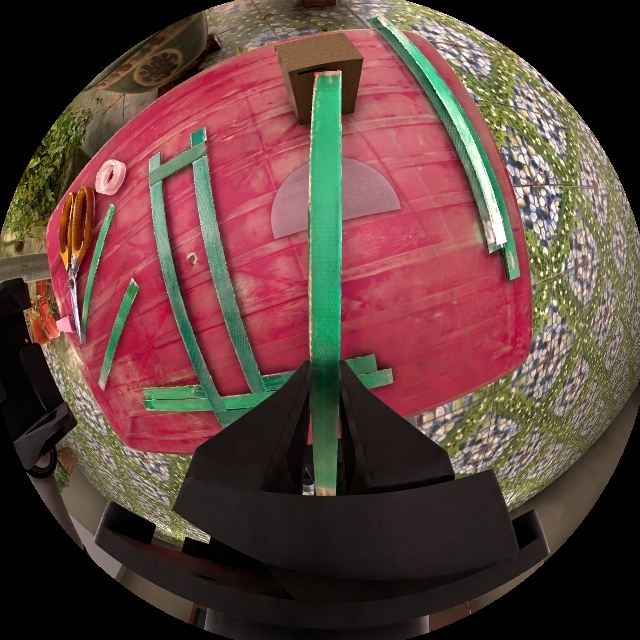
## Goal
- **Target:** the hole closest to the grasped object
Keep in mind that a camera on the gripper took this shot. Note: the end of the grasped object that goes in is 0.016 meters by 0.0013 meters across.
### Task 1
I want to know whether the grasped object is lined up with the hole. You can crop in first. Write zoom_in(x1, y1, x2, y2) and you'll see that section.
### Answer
zoom_in(280, 0, 420, 140)
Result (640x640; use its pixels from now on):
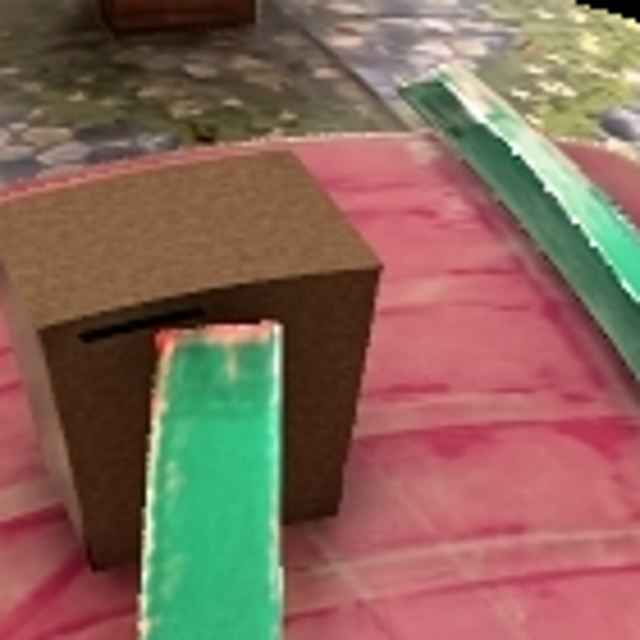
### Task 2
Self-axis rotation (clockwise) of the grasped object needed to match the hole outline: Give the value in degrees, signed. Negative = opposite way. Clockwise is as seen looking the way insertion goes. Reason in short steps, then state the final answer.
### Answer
Across its leading end, its midline runs from [160, 333] to [277, 325]
Matched to the hole, that would run from [159, 329] to [277, 329]
So it's rolled about 6° counterclockwise
So: +6
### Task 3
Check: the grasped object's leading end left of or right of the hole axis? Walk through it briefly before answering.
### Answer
Leading end at [218, 328], hole at [142, 324]
Gap along the axis ≈ 4.9 mm
Pushed straight in, it lands at [205, 308]
Its miss has a component of 63.4 px right
Scale that way ≈ 7.61 px/mm
Offset = 63.4 / 7.61 = 8.3 mm
So: right
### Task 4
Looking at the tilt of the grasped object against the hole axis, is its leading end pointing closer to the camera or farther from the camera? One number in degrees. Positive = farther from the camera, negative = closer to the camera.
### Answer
+7
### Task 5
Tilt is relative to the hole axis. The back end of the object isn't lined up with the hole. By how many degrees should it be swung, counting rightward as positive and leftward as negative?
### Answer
+17°
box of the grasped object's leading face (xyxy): [159, 322, 277, 335]
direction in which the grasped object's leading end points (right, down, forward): [0.00, -0.97, -0.24]
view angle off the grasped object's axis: 41°
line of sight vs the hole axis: 44°
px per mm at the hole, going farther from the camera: 4.8
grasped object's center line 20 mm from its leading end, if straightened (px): [272, 420]
